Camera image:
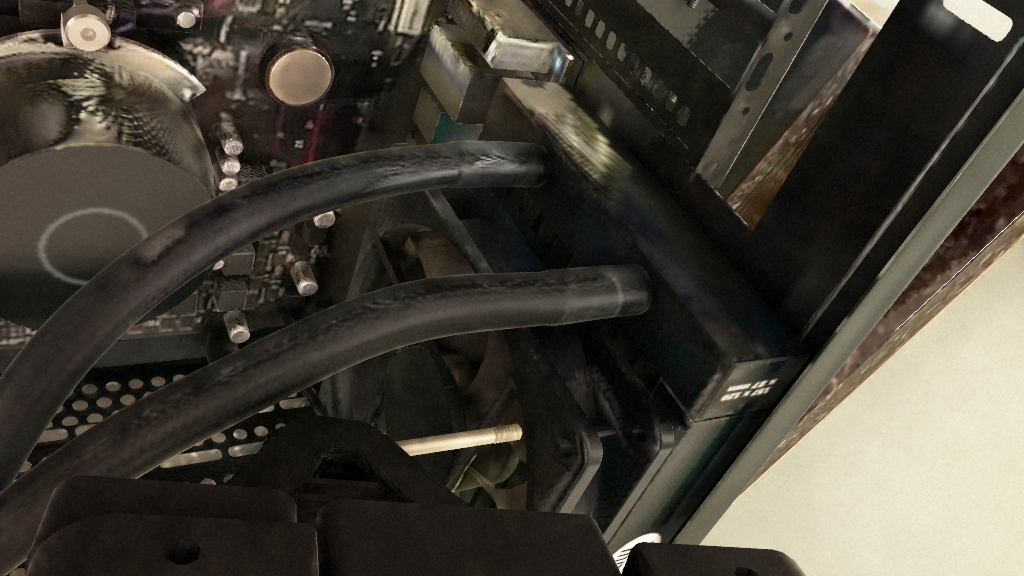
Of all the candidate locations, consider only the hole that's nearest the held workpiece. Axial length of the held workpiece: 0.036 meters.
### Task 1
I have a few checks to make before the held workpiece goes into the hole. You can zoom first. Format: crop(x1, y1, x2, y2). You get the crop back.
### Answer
crop(380, 300, 610, 530)
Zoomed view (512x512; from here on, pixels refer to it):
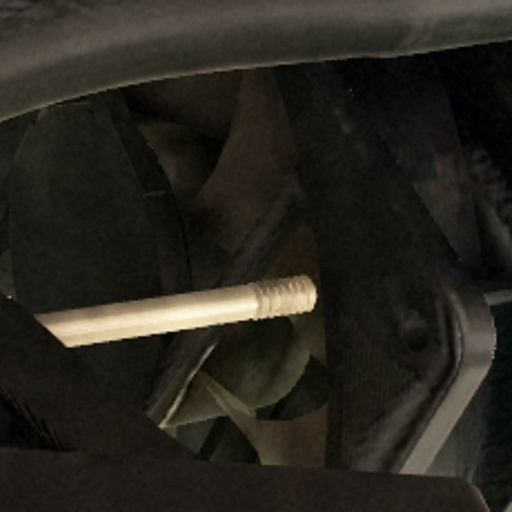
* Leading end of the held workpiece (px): (310, 292)
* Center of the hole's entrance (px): (415, 331)
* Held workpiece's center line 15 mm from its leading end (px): (167, 313)
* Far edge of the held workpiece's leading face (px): (301, 294)
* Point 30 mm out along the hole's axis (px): (145, 383)
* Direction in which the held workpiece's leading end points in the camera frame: [0.86, -0.04, 0.51]

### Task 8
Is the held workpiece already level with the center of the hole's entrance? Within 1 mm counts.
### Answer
No
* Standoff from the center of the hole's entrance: 13 mm
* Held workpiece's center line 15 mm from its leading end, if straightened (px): (170, 316)
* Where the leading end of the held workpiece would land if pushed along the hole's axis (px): (421, 273)

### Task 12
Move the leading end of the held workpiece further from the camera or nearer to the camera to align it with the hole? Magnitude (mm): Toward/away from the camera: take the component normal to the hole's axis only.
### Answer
3 mm further

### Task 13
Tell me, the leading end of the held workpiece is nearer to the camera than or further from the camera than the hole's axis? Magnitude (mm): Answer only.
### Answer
3 mm nearer

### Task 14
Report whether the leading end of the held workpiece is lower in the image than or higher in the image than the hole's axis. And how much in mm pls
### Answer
5 mm higher

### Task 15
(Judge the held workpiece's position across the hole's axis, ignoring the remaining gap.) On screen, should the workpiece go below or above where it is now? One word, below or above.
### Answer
below
